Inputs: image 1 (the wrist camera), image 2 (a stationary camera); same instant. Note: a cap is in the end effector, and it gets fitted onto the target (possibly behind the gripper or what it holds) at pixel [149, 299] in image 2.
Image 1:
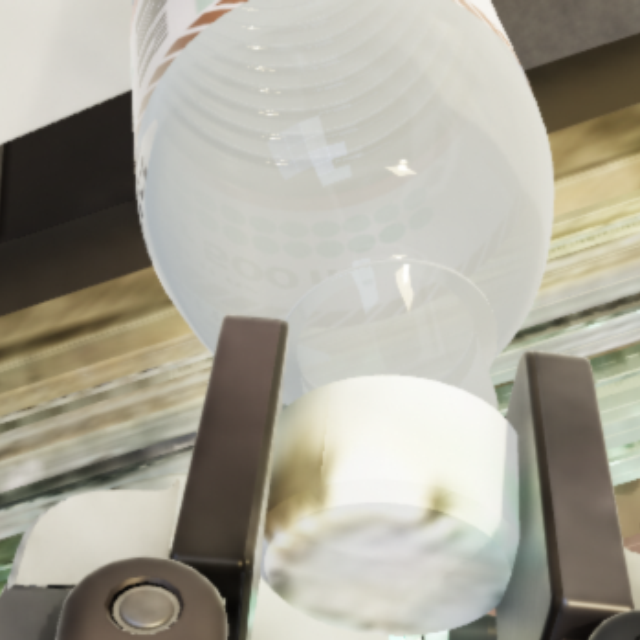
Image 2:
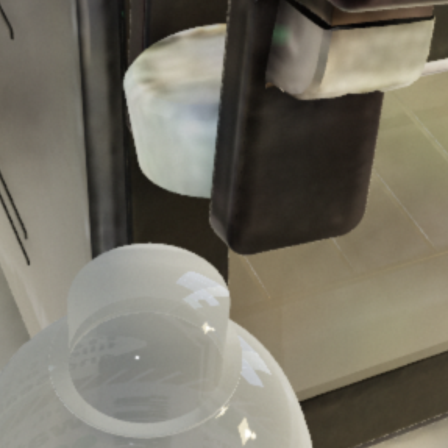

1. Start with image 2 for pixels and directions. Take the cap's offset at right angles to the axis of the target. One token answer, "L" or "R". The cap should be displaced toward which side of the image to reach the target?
L
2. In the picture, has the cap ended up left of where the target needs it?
No
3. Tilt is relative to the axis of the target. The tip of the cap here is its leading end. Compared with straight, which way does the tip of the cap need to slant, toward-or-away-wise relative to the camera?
Away from the camera
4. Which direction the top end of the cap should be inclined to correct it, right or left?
It should be inclined to the right.
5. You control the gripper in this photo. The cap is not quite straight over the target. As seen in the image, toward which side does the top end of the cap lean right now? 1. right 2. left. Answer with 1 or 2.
2
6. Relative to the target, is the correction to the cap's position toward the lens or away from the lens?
Toward the lens
